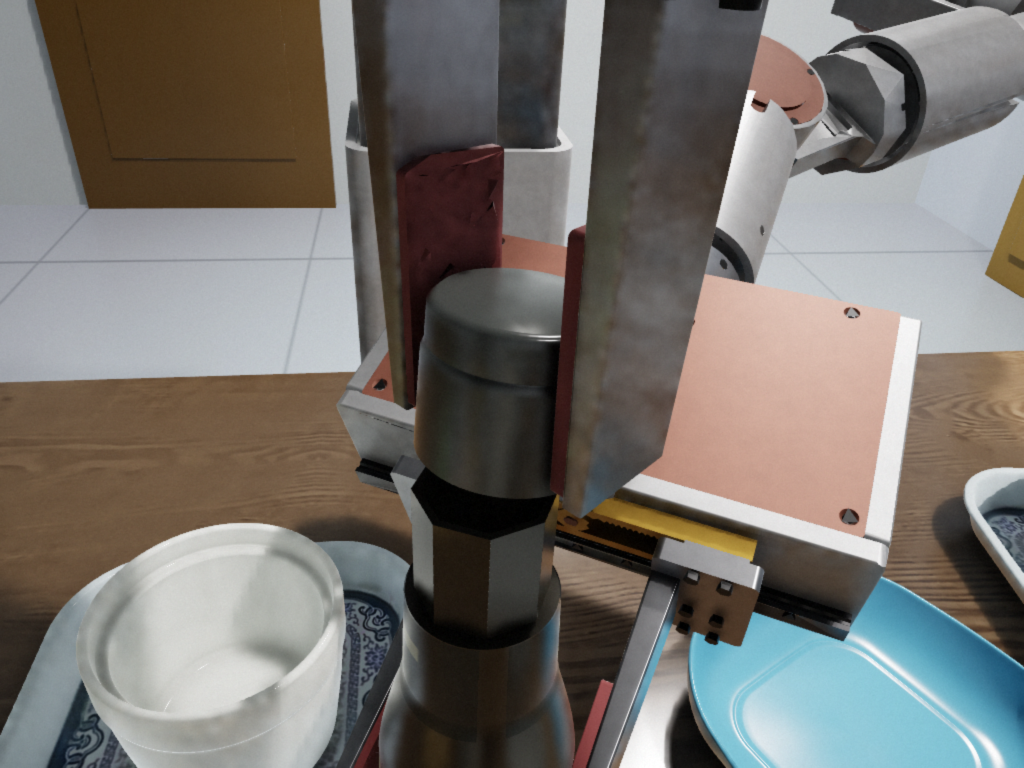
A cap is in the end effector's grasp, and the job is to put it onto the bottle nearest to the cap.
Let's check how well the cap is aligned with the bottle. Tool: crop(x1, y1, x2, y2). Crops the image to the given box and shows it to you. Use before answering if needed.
crop(340, 220, 730, 610)
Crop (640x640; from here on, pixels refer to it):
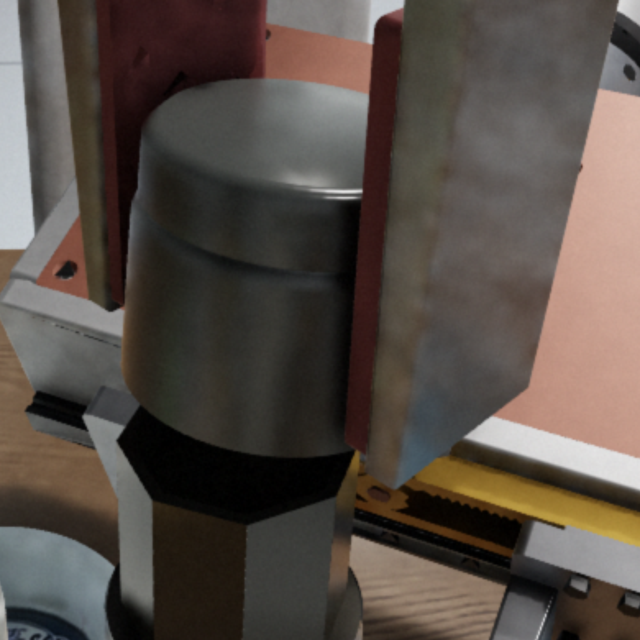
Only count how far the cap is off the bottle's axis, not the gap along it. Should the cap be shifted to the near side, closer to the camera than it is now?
Yes
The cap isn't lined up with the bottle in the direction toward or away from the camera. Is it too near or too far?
Too far
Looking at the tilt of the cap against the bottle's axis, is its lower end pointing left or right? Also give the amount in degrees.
4° left
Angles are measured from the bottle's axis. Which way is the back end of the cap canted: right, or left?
It's canted right.
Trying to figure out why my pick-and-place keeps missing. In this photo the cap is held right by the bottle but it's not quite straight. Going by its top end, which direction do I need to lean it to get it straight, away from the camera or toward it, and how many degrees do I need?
Toward the camera, 5°
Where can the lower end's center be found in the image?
(270, 368)
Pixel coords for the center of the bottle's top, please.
(239, 438)
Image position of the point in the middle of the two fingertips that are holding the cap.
(300, 333)
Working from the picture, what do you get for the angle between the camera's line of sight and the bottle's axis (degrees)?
50
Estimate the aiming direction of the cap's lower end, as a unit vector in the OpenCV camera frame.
[-0.11, 0.88, 0.46]
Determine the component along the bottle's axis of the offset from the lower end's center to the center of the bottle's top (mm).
7.0
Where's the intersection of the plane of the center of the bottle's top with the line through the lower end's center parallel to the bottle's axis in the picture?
(268, 420)
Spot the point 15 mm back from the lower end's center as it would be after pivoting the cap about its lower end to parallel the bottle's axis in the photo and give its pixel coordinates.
(276, 246)
